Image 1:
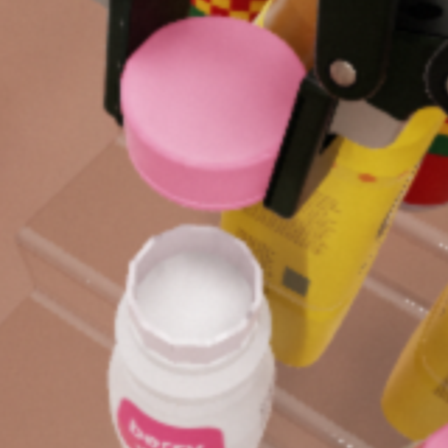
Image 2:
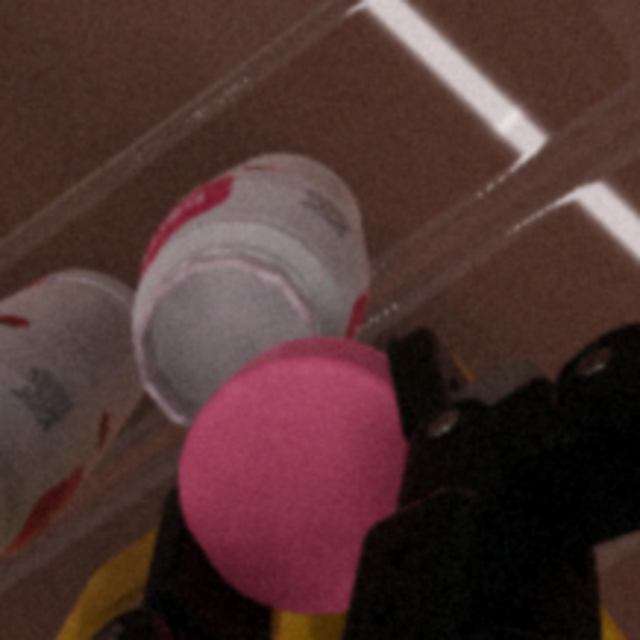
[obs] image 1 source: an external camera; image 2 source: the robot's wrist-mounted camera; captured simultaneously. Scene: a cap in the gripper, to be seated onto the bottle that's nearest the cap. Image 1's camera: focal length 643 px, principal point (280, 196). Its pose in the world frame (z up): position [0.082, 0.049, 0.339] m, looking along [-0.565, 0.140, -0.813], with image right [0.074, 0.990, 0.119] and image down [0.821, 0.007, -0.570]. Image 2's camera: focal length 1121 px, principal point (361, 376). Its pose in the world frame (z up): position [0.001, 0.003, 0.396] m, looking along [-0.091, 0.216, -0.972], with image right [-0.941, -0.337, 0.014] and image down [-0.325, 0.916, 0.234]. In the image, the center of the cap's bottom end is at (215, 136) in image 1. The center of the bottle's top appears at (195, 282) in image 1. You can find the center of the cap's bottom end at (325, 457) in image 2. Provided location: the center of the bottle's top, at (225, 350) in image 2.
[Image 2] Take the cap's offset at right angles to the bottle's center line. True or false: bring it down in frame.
False
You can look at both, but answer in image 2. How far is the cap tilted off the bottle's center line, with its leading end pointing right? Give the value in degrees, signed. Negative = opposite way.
+6
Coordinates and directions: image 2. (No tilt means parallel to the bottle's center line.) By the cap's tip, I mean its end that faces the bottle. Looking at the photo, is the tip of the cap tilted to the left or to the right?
To the right.
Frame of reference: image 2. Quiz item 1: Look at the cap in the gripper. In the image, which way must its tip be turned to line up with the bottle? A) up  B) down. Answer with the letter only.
A
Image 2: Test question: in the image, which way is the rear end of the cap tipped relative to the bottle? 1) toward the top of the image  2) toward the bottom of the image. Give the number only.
1
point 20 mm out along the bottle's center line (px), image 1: (196, 240)
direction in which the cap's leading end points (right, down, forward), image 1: [-0.11, 0.47, 0.88]
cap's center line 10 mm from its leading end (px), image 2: (317, 473)
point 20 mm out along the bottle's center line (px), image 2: (213, 375)
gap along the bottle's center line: 31 mm
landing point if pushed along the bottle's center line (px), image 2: (328, 407)
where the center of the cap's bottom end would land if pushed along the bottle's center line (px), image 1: (211, 209)
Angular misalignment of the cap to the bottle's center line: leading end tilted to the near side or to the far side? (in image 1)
far side
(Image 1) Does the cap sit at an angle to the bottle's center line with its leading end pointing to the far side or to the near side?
far side
